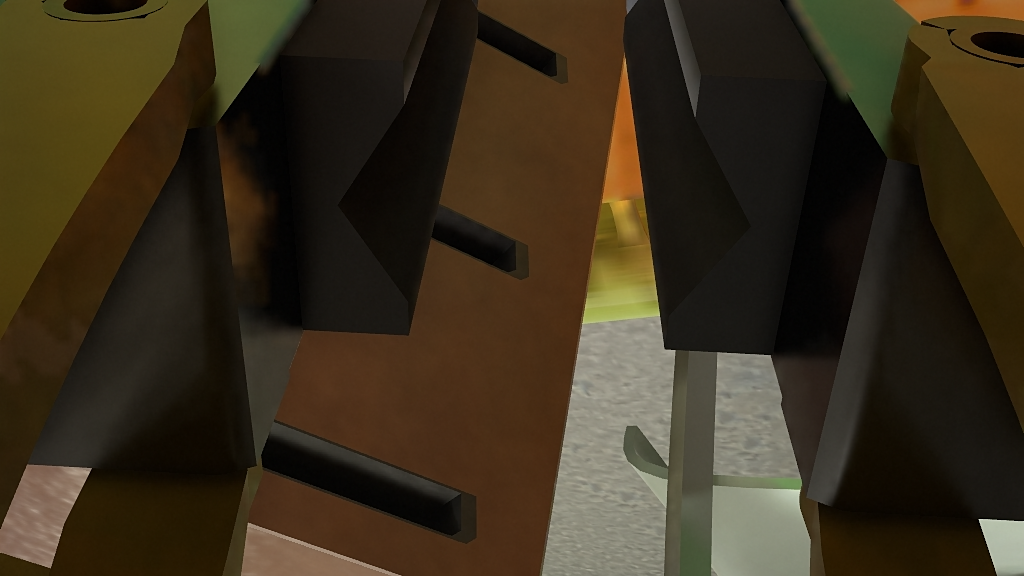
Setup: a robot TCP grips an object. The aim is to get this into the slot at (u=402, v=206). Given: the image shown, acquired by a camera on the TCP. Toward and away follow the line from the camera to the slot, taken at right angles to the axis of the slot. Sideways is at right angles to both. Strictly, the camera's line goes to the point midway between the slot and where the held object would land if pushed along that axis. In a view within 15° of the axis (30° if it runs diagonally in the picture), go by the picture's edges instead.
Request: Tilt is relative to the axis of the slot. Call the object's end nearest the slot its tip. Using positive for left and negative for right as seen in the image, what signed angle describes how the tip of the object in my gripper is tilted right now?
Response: -29°
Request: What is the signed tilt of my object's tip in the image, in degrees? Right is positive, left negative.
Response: 29°
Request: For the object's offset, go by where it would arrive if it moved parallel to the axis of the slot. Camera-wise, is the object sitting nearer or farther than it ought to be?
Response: farther
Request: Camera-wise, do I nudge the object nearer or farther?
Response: nearer
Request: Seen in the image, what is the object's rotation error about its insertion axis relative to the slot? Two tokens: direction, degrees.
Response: anticlockwise 5
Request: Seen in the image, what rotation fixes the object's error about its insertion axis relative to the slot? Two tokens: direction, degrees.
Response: clockwise 5
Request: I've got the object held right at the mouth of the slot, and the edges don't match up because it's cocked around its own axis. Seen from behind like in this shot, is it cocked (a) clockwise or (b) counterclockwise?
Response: b
